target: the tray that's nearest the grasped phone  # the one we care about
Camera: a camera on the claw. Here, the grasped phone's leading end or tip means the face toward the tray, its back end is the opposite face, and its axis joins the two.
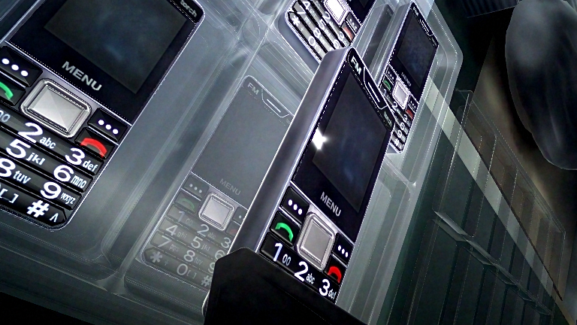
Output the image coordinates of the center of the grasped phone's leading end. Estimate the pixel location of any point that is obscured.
(305, 193)
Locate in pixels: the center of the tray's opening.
(263, 187)
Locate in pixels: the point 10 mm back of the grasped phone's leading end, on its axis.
(324, 195)
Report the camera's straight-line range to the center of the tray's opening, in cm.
19.5 cm
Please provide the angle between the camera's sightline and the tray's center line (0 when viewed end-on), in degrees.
36
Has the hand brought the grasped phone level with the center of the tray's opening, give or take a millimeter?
no
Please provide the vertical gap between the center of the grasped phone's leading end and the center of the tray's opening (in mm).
46.0
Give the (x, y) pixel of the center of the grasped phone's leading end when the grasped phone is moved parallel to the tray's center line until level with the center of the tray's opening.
(243, 188)
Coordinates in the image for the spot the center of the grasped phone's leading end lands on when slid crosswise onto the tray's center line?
(326, 192)
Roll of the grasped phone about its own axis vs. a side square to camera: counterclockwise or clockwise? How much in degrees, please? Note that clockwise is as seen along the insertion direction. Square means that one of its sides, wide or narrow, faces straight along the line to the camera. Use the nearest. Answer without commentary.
28 degrees clockwise
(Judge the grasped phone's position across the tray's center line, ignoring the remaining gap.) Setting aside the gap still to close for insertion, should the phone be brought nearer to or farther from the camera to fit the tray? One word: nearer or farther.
farther
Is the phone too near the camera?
Yes
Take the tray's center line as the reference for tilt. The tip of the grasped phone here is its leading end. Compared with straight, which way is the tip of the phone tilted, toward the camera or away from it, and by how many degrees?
Toward the camera, 8°
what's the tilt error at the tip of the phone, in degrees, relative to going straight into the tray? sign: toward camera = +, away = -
+8°
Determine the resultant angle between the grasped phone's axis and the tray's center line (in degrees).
8
